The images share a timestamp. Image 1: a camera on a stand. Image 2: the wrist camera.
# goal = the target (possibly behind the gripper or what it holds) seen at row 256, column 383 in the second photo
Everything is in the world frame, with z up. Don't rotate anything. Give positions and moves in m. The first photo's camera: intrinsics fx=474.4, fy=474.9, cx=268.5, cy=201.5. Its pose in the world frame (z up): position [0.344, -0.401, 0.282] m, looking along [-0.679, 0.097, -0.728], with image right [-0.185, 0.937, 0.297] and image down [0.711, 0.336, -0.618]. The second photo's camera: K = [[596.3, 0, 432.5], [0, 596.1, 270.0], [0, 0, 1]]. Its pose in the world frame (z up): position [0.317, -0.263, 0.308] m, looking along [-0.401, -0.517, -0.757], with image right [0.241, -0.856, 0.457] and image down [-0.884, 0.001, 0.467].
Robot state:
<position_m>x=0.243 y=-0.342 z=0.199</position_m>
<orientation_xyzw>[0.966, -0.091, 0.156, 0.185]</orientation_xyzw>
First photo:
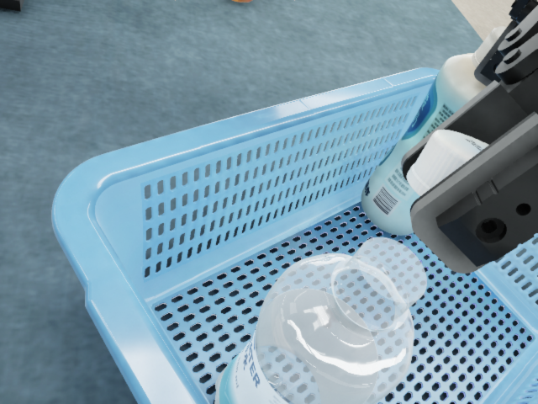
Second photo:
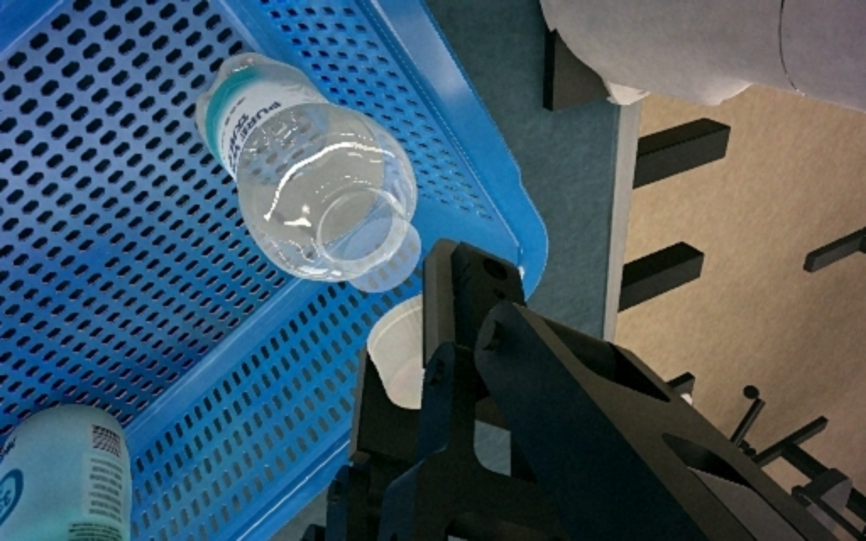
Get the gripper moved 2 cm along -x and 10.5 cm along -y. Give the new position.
x=0.223 y=-0.447 z=0.199
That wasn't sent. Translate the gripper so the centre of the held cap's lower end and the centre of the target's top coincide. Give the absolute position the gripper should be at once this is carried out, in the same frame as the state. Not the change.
x=0.247 y=-0.344 z=0.166
